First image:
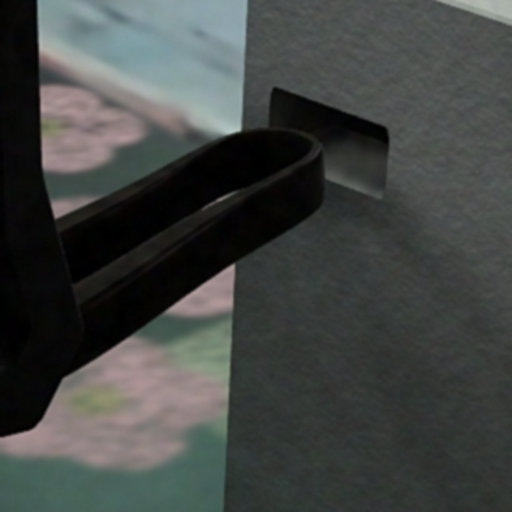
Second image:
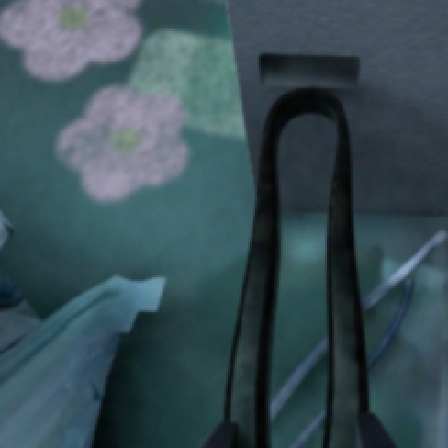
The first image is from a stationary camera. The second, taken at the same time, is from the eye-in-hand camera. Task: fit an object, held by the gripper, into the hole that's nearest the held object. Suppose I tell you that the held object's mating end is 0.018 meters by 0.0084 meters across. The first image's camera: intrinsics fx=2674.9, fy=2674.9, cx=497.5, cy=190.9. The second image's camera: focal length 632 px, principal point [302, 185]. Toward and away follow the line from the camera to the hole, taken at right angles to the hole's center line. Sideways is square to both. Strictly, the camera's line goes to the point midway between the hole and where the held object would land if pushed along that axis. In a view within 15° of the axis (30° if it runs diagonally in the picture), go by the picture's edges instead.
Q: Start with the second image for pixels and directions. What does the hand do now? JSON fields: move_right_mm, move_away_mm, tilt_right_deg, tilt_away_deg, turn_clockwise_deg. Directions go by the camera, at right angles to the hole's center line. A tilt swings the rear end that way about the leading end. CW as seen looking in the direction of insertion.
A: {"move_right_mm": 0.0, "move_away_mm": 0.2, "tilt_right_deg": 0, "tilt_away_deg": 0, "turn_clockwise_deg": 7}
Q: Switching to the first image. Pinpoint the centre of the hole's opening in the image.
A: [327, 142]
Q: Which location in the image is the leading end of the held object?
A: [301, 156]
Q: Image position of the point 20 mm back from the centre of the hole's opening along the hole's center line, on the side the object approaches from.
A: [243, 189]
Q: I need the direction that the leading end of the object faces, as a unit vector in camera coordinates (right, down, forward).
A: [0.53, -0.34, 0.77]
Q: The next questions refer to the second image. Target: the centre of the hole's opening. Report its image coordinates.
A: [309, 71]
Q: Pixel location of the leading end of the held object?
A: [308, 96]
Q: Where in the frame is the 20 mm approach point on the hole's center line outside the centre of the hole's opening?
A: [306, 155]
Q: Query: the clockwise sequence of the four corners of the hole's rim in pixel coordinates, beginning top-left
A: [258, 53], [361, 56], [356, 88], [260, 85]
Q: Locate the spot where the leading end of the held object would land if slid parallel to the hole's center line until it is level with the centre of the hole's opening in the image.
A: [309, 70]
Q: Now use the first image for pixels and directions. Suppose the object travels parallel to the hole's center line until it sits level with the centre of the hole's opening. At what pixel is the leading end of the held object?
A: [327, 141]
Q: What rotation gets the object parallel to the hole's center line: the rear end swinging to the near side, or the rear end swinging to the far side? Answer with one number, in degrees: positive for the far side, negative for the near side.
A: 0
